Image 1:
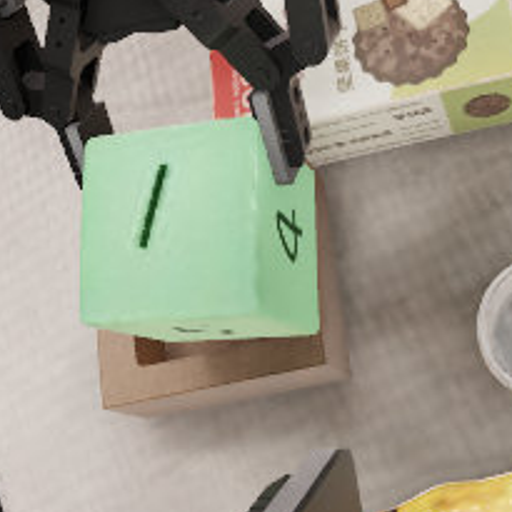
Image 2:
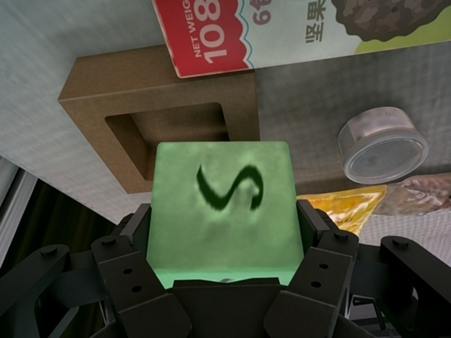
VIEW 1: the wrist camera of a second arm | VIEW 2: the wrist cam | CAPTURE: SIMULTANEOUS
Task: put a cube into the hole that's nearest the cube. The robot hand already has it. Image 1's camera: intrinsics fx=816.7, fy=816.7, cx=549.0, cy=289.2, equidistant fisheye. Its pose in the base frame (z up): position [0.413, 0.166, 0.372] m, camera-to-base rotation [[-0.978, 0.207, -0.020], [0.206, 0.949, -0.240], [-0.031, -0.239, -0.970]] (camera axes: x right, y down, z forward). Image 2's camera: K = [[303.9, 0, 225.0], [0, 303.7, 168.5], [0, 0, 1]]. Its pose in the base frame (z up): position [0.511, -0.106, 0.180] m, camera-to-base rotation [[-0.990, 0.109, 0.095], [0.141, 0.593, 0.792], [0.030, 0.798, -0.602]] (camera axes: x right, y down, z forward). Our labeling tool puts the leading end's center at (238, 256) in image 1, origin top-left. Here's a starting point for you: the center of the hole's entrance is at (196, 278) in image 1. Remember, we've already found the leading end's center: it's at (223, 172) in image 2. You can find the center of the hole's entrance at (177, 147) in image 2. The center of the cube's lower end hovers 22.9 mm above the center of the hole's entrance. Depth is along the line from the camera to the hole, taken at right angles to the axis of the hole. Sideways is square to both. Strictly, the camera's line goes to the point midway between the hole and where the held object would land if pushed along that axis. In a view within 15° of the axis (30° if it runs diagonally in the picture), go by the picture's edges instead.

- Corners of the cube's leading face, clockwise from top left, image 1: (167, 185), (319, 169), (319, 334), (163, 341)
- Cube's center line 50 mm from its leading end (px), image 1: (185, 231)
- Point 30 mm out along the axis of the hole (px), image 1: (166, 260)
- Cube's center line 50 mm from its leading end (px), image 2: (225, 250)
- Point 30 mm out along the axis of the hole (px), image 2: (174, 183)
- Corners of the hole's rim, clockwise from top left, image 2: (102, 116), (223, 100), (236, 171), (143, 181)
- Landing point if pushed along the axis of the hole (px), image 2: (223, 145)
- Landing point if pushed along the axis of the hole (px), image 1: (258, 270)
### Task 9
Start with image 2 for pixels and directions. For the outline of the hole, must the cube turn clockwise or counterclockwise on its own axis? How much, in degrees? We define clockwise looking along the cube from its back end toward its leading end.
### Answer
Counterclockwise, 9 deg
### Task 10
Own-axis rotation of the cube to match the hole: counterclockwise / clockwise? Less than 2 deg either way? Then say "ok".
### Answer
Counterclockwise
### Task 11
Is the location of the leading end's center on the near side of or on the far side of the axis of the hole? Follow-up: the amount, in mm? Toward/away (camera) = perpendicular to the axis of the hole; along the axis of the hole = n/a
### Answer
Near side, 3.8 mm
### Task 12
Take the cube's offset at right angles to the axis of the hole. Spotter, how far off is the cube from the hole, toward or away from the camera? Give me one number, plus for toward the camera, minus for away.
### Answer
+3.8 mm
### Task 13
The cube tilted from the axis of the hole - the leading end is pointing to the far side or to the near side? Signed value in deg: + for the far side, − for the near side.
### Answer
-6
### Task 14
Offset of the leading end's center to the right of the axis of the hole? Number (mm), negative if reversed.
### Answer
30.9
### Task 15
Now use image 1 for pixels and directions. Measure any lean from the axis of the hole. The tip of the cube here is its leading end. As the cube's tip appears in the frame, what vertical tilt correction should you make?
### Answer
Tip tilted down
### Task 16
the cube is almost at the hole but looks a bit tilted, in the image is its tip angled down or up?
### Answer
its tip is angled up.
